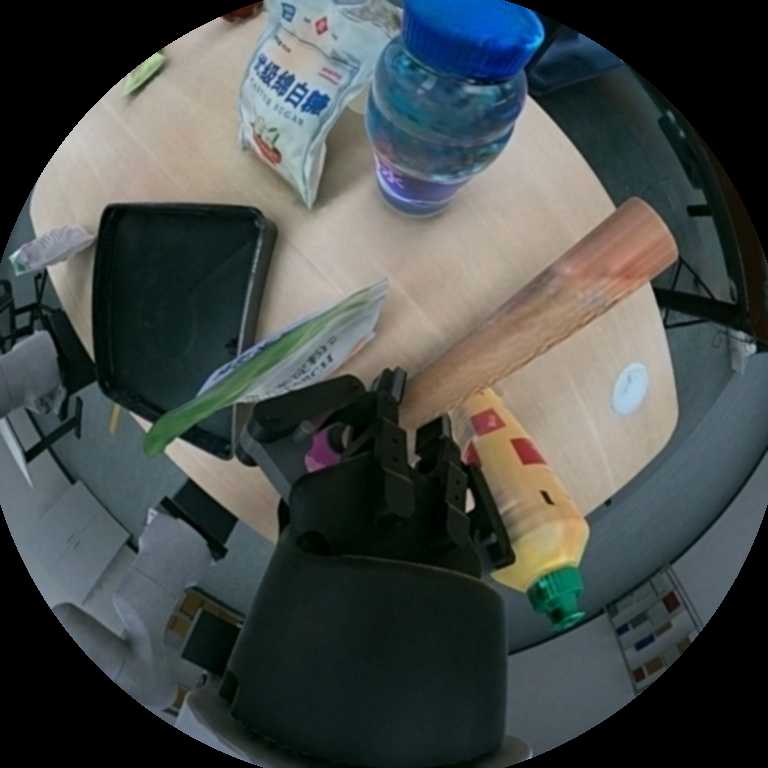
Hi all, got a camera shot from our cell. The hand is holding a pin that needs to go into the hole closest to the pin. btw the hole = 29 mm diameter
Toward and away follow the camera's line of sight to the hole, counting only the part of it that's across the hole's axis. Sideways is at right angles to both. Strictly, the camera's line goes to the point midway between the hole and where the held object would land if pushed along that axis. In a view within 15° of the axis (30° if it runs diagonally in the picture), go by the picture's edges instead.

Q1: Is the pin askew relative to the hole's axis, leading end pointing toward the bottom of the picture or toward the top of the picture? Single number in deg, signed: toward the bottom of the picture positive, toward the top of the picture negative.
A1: 2
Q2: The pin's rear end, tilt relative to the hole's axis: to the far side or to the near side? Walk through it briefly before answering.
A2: Leading end at x=357, y=440
50 mm back along its center line: x=389, y=419
If it were straight, that would be at x=387, y=424
The difference has a component of 4.1 px to the far side
At about 1.23 px/mm, that's 4.1 / 1.23 = 3.3 mm
Its rear end leans asin(3.3 / 50) = 4° that way, so its leading end points to the near side
So: far side
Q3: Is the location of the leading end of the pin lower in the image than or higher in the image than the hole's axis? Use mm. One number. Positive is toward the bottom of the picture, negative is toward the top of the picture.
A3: 7.4
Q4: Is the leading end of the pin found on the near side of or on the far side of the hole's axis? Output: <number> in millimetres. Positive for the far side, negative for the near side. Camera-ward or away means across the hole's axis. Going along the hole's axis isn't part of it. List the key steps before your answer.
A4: Leading end at x=357, y=440, hole at x=344, y=438
Gap along the axis ≈ 12.4 mm
Pushed straight in, it lands at x=351, y=444
Its miss has a component of 3.2 px to the far side
Scale that way ≈ 1.06 px/mm
Offset = 3.2 / 1.06 = 3.0 mm
So: 3.0
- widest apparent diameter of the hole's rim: 34 px
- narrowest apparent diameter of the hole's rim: 31 px
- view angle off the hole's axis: 25 deg
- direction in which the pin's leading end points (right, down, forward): [-0.51, 0.44, 0.74]
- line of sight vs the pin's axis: 31 deg
